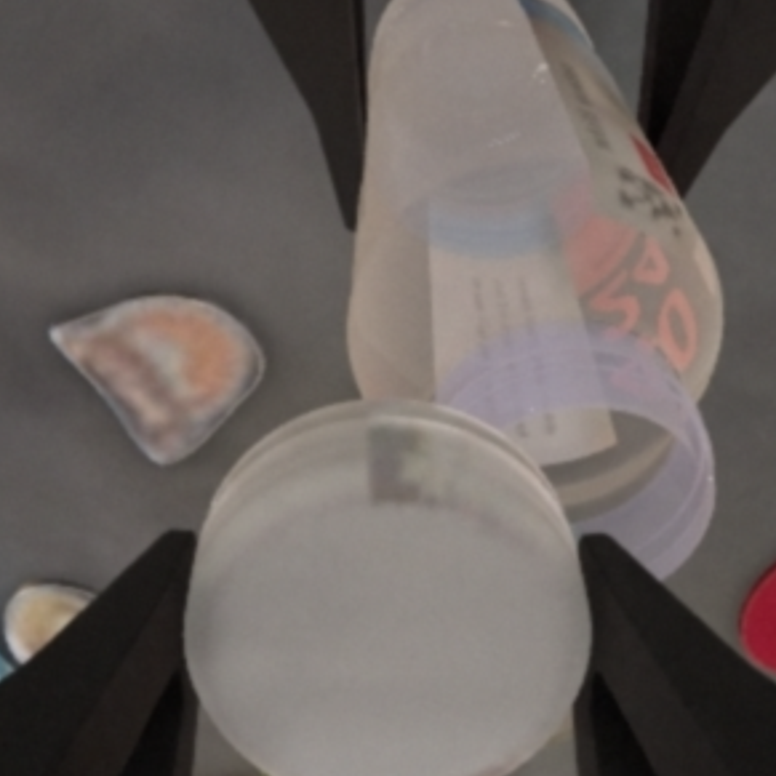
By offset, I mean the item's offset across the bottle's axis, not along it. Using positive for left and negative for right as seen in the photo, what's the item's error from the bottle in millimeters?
+22 mm

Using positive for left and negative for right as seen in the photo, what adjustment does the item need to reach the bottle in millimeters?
-22 mm

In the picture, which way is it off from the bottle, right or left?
left

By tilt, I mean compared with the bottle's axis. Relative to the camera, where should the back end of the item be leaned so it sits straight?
Away from the camera

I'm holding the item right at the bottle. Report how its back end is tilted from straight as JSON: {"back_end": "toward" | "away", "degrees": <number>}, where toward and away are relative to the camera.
{"back_end": "toward", "degrees": 17}

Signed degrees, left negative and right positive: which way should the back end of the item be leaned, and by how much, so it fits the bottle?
-3°

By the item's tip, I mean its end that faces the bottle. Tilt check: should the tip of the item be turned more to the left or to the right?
right

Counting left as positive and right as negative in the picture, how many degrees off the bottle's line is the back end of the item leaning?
-3°
